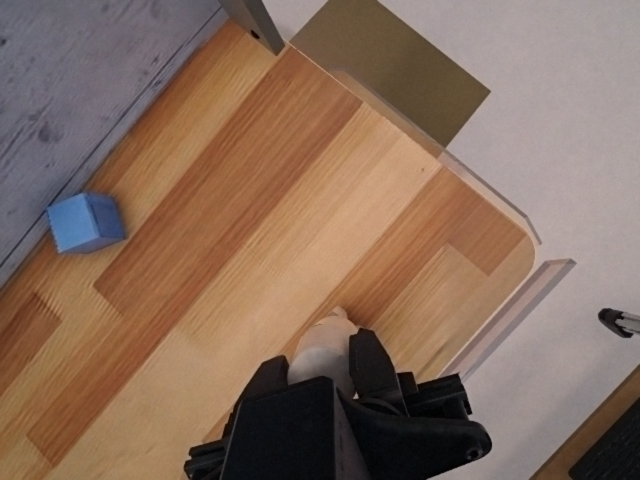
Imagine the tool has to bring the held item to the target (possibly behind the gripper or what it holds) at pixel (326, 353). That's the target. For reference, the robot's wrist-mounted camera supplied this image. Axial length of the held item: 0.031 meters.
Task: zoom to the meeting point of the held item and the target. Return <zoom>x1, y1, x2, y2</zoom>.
<zoom>250, 300, 380, 430</zoom>
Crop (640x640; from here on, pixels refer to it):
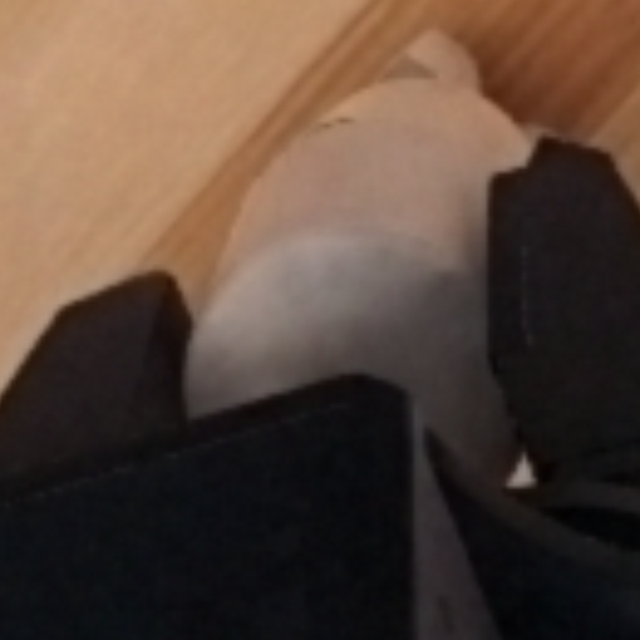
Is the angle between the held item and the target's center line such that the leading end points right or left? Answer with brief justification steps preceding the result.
Leading end at (385, 262)
20 mm back along its center line: (367, 345)
If it were straight, that would be at (351, 307)
The difference has a component of 16.0 px right
At about 11.54 px/mm, that's 16.0 / 11.54 = 1.4 mm
Its back end leans asin(1.4 / 20) = 4° that way, so its leading end points left
Answer: left
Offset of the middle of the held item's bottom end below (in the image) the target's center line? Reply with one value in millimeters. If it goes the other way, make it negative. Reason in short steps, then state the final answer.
Leading end at (385, 262), target at (377, 263)
Gap along the axis ≈ 5.5 mm
Pushed straight on, it lands at (393, 250)
Its miss has a component of 12.8 px up in the image
Scale that way ≈ 10.46 px/mm
Offset = 12.8 / 10.46 = 1.2 mm
Answer: -1.2
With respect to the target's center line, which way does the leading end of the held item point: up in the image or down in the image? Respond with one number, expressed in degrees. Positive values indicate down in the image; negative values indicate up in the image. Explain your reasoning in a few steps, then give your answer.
Leading end at (385, 262)
20 mm back along its center line: (367, 345)
If it were straight, that would be at (351, 307)
The difference has a component of 38.5 px down in the image
At about 11.81 px/mm, that's 38.5 / 11.81 = 3.3 mm
Its back end leans asin(3.3 / 20) = 9° that way, so its leading end points up in the image
Answer: -9
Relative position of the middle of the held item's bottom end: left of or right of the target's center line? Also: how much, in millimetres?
right, 1.6 mm
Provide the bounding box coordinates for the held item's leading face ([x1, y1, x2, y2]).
[233, 113, 539, 408]
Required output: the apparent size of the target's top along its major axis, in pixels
301 px
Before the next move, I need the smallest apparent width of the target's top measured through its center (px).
288 px
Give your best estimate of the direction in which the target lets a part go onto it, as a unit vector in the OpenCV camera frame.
[0.17, 0.04, 0.99]
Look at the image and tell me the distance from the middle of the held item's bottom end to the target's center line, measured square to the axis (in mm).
2.0 mm
